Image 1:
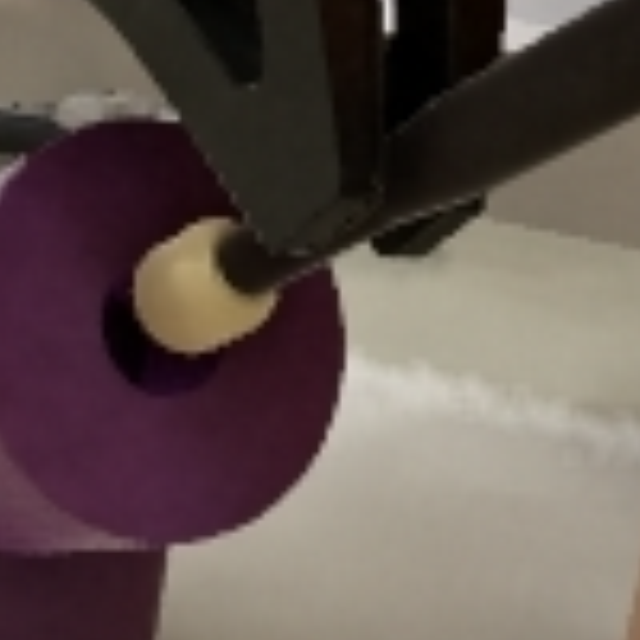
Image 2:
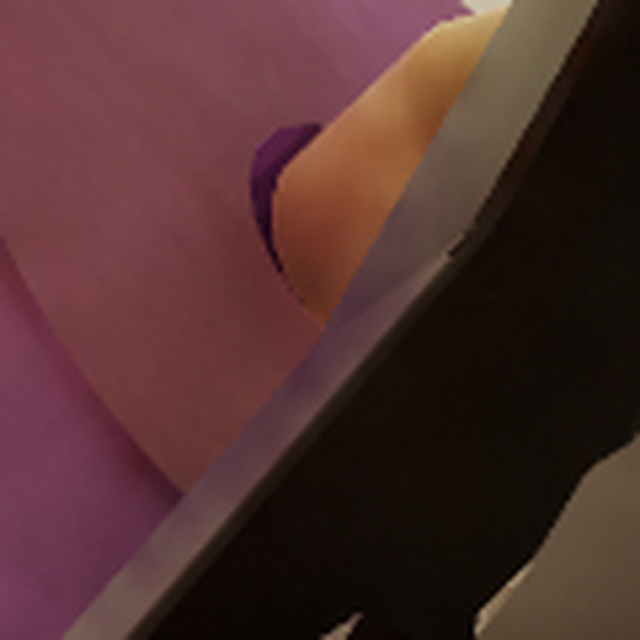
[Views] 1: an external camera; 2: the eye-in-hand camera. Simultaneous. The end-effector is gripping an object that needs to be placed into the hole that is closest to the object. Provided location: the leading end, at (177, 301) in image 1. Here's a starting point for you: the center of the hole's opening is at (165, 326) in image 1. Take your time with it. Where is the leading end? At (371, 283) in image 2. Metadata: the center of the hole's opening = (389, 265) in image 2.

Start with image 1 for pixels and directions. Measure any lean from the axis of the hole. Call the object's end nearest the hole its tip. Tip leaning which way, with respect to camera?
Toward the camera.
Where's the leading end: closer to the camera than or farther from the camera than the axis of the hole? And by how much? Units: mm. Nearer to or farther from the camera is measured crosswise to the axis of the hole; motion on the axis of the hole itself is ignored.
Farther, 2.3 mm
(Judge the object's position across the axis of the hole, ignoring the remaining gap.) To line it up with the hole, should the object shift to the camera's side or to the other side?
the camera's side
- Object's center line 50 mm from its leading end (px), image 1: (435, 160)
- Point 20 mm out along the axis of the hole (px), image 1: (250, 299)
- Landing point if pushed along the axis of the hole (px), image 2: (363, 290)
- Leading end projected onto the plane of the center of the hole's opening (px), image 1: (175, 302)
